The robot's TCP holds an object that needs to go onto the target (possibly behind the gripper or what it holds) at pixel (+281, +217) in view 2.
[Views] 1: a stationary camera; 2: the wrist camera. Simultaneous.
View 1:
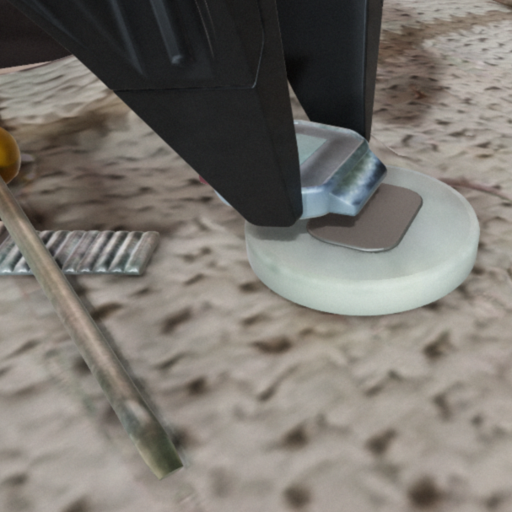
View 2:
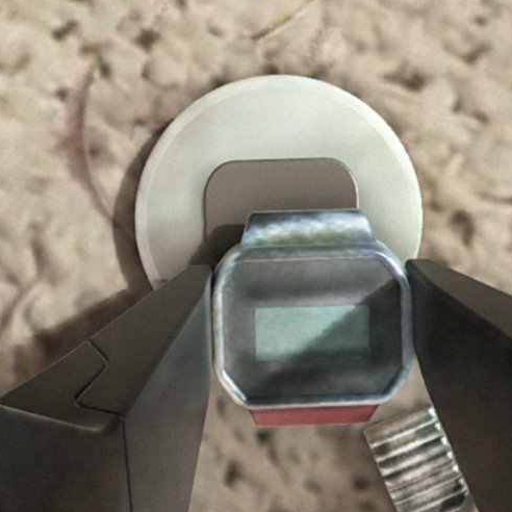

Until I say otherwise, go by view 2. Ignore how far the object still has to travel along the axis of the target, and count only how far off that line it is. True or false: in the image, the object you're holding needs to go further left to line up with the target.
True
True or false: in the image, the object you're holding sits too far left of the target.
False
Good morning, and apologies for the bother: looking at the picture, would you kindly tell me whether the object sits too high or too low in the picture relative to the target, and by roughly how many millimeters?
Too low, by 16.3 mm
